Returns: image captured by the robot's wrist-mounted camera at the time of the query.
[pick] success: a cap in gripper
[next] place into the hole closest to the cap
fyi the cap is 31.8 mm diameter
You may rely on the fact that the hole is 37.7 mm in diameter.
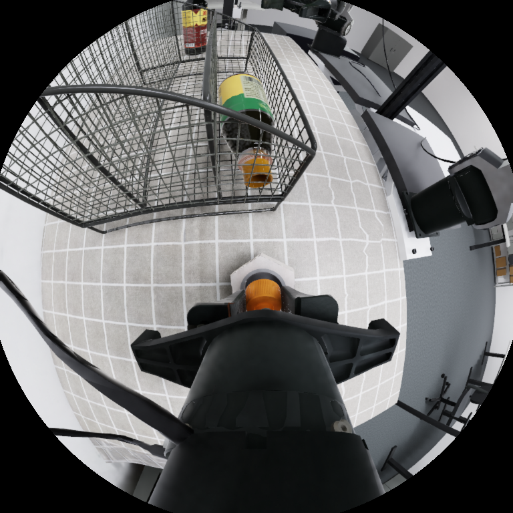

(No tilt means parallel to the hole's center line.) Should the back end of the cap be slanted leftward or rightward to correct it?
It should be slanted leftward.

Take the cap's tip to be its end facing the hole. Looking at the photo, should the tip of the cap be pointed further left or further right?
It should be pointed further right.

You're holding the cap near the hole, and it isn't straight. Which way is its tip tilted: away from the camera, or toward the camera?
toward

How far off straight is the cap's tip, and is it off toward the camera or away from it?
21°, toward the camera

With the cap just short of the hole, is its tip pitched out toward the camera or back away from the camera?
Out toward the camera

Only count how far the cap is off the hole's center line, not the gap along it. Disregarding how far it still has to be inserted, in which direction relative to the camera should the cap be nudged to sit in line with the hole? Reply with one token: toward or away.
away

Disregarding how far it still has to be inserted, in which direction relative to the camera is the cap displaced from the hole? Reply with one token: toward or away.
toward

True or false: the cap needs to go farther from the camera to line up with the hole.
True
